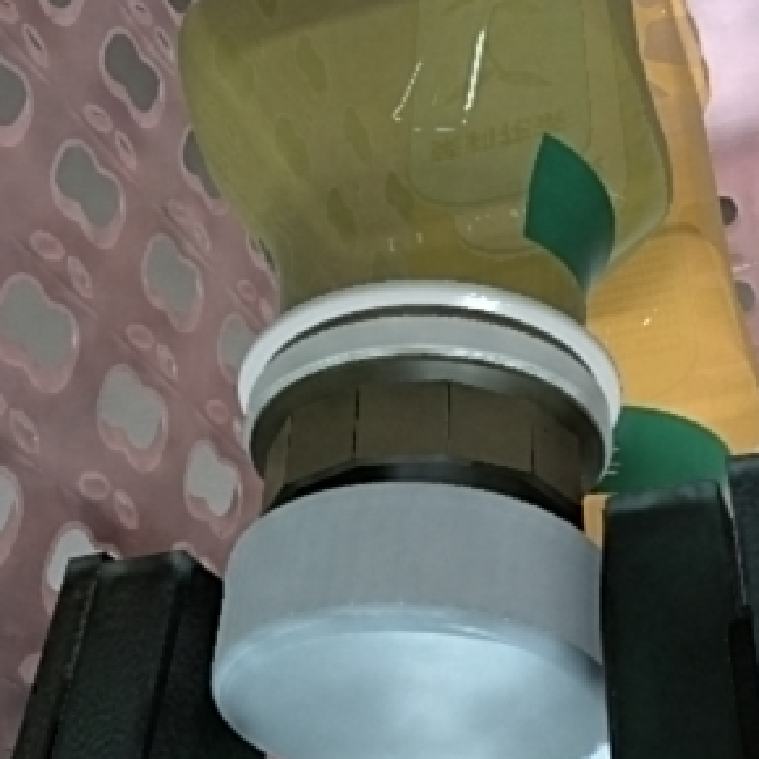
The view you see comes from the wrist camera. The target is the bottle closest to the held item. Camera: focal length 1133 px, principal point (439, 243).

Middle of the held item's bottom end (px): (422, 589)
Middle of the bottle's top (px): (424, 536)
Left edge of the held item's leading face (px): (229, 577)
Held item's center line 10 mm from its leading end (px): (416, 687)
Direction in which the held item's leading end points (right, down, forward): [0.05, -0.70, 0.71]
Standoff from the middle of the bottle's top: 5 mm
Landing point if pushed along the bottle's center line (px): (424, 544)
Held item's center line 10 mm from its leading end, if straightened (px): (419, 691)
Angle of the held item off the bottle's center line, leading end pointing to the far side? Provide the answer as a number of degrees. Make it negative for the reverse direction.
5
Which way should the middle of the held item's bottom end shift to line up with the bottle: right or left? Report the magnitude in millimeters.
0 mm
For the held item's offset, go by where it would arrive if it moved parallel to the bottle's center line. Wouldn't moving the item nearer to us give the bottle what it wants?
Yes
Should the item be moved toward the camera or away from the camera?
toward the camera
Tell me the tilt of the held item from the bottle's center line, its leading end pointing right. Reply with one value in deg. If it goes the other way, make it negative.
2
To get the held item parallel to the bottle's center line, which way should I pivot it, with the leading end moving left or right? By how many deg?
Left, 2 deg
